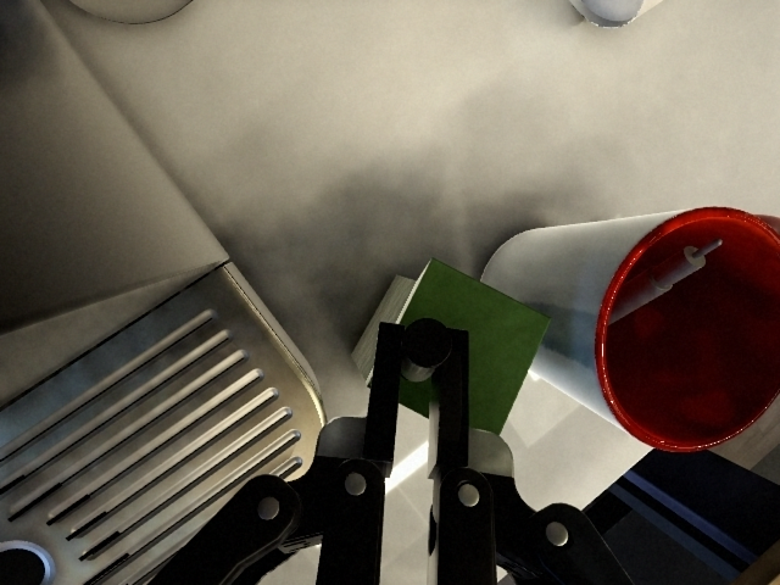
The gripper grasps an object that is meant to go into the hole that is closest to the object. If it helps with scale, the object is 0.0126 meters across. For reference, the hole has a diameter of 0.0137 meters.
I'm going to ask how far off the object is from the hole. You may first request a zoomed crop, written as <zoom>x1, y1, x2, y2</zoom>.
<zoom>340, 310, 470, 440</zoom>
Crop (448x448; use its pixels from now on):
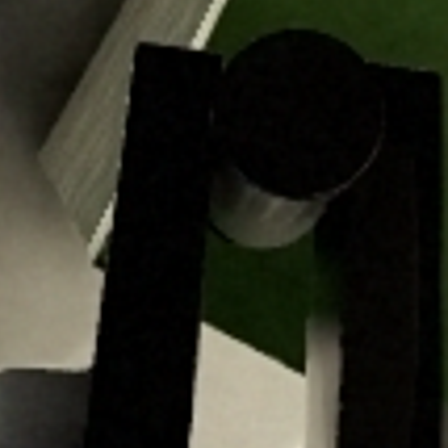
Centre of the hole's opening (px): [259, 180]
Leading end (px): [262, 183]
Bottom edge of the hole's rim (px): [260, 250]
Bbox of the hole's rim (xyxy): [191, 111, 327, 249]
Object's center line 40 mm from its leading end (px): [297, 117]
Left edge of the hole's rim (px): [191, 180]
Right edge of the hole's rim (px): [328, 180]
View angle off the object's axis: 8°
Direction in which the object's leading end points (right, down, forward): [-0.01, 0.27, 0.96]
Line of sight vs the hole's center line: 7°
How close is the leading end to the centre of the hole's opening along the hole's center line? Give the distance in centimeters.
Unclear from nearly end-on: roughly 0 to 1.6 cm. A look from the side would settle it.
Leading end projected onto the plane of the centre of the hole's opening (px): [260, 183]
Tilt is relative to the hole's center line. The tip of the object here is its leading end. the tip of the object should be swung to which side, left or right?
left
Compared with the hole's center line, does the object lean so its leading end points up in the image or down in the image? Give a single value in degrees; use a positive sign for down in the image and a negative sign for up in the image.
7
